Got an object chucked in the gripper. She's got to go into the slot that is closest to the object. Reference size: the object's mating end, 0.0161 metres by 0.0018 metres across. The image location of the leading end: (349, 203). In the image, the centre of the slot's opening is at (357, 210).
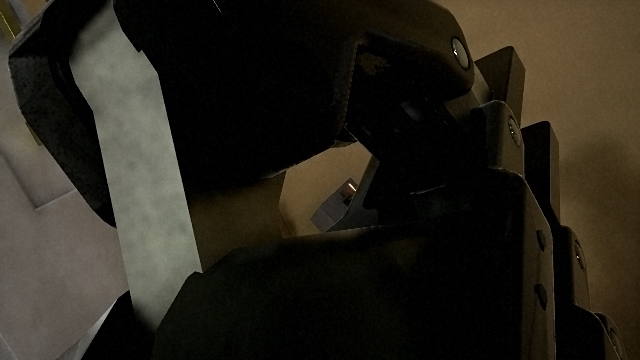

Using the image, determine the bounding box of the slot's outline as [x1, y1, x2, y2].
[342, 195, 372, 225]
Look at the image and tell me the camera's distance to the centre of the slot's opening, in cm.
27.9 cm
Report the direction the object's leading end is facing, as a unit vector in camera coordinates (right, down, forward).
[-0.12, 0.18, 0.98]
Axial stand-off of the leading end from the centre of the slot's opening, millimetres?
Unclear from nearly end-on: about 0 to 16 mm. A look from the side would settle it.
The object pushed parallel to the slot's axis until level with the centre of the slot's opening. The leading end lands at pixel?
(348, 203)
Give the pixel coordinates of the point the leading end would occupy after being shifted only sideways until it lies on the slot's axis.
(358, 209)
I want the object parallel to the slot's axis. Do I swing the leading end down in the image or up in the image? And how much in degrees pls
Unclear from this view: probably between 4 deg up and 30 deg down. I'd look again from closer, or from another side.
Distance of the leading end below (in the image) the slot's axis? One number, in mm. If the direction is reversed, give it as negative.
-4
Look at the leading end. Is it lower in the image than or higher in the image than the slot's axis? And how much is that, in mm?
4 mm higher
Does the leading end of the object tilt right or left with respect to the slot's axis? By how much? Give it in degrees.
Hard to tell from this view: somewhere between 12 deg left and 21 deg right. A closer look or another angle would help.
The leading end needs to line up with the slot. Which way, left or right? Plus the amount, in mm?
5 mm right
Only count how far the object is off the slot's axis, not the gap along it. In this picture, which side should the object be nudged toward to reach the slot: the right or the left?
It should be nudged toward the right.
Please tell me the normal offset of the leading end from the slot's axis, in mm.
6
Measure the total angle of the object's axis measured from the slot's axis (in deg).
2
